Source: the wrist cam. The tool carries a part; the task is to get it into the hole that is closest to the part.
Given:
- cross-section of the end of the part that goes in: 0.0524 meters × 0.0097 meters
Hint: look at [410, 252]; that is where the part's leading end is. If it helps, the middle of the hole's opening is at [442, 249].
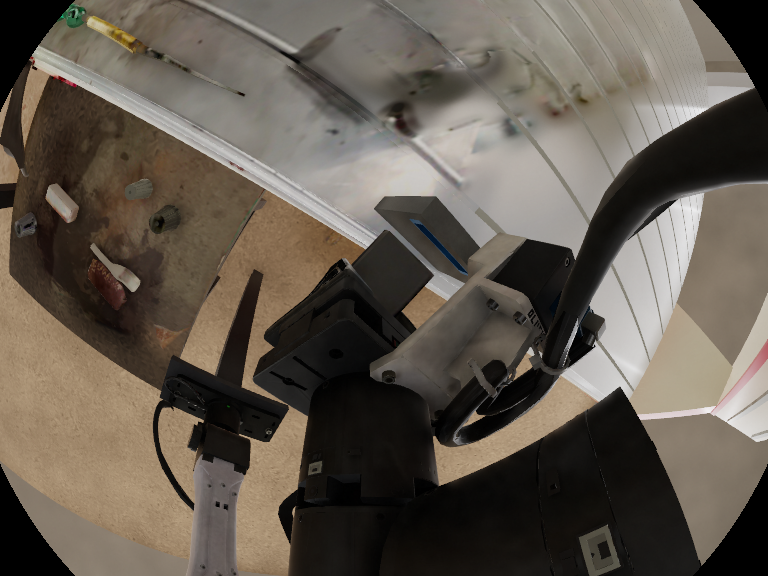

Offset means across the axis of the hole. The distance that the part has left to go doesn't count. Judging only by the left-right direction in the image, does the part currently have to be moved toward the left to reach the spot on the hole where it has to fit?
No
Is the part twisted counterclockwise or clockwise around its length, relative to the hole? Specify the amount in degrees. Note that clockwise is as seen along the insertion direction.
0 degrees
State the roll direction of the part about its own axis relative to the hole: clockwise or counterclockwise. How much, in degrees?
0 degrees
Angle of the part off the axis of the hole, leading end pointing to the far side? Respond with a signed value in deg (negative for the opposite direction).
0
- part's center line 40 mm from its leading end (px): [375, 293]
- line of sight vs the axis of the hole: 77 degrees
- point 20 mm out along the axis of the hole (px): [426, 269]
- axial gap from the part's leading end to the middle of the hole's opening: 17.8 mm
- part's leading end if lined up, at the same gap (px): [427, 267]
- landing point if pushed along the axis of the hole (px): [425, 235]
